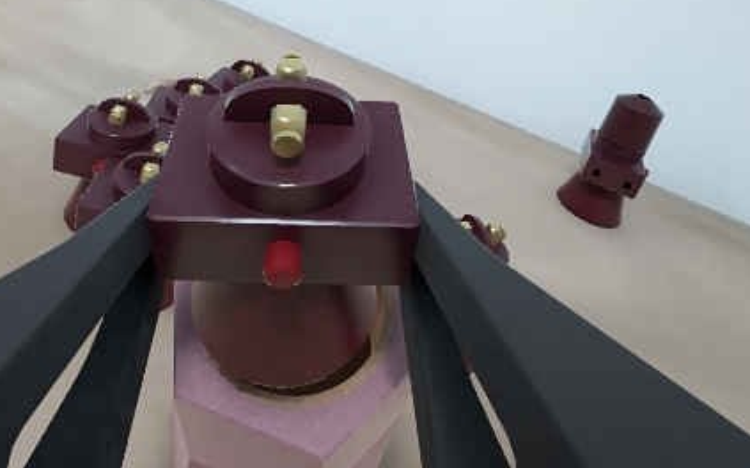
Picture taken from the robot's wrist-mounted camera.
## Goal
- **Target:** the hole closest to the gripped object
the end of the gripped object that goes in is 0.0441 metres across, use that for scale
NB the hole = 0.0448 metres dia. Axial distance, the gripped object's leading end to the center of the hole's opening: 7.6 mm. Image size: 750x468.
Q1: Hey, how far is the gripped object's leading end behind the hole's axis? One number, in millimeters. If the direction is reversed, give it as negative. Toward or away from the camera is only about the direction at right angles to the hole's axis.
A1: -2.3
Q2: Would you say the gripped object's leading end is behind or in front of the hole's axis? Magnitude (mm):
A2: in front, 2.3 mm
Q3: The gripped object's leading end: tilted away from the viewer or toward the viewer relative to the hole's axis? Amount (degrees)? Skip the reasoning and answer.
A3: toward, 5°
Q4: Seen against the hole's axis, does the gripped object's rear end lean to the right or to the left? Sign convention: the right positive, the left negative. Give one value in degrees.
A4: -1
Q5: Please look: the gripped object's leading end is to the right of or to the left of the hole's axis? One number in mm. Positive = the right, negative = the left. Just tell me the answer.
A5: -3.0
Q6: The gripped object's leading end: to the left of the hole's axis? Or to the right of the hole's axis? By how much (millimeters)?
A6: left, 3.0 mm
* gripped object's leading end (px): (284, 290)
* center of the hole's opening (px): (296, 297)
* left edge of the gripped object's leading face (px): (193, 285)
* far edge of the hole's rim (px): (302, 219)
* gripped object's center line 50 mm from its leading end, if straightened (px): (293, 158)
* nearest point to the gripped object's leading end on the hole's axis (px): (297, 282)
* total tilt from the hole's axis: 5°
